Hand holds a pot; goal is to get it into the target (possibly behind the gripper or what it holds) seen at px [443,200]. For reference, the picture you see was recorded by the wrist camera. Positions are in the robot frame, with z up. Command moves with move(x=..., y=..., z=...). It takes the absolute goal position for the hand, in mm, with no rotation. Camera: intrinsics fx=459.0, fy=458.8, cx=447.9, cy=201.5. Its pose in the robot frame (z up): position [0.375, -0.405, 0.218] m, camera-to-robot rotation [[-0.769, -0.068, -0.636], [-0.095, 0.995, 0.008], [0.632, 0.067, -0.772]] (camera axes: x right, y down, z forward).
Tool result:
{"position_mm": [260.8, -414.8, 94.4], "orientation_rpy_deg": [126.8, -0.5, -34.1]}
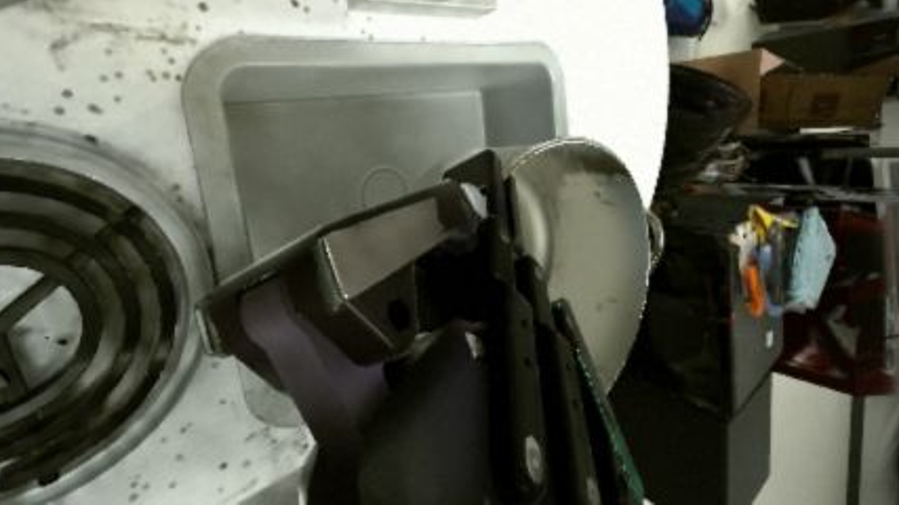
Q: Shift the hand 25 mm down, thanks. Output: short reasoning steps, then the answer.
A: Now at [260.8, -414.8, 94.4]
Move by [0.0, 0.0, -25.0]
x: 260.8 + 0.0 = 260.8
y: -414.8 + 0.0 = -414.8
z: 94.4 - 25.0 = 69.4
So: move(x=260.8, y=-414.8, z=69.4)
